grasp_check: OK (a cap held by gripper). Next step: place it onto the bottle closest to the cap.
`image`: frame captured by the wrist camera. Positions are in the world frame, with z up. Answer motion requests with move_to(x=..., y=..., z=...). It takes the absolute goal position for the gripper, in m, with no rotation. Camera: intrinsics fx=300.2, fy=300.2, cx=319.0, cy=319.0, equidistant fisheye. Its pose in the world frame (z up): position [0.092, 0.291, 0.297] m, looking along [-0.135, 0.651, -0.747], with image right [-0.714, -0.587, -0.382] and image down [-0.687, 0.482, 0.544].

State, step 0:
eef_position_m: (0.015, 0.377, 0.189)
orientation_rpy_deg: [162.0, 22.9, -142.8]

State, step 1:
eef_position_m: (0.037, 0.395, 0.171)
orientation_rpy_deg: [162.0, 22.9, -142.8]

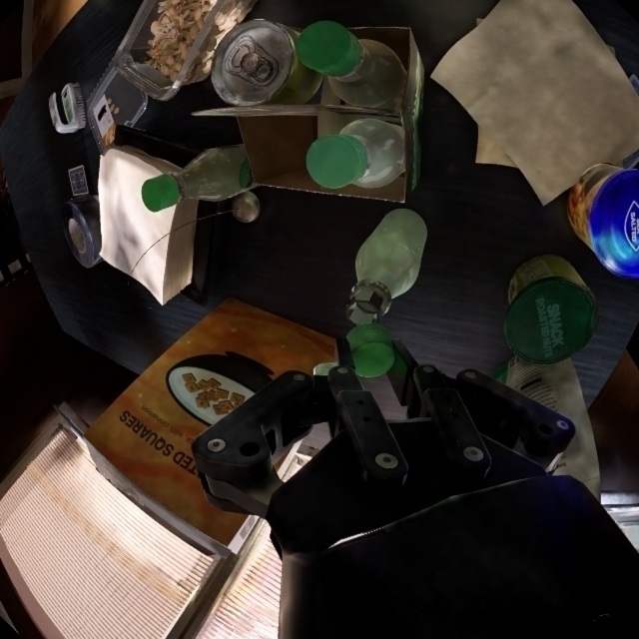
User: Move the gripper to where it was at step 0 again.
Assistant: move_to(x=0.015, y=0.377, z=0.189)
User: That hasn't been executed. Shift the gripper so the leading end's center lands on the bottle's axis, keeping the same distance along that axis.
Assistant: move_to(x=0.049, y=0.389, z=0.171)
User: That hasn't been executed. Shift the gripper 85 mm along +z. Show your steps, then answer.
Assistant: Now at (0.037, 0.395, 0.171)
Move by (0.000, 0.000, 0.085)
x: 0.037 + 0.000 = 0.037
y: 0.395 + 0.000 = 0.395
z: 0.171 + 0.085 = 0.256
Final answer: move_to(x=0.037, y=0.395, z=0.256)
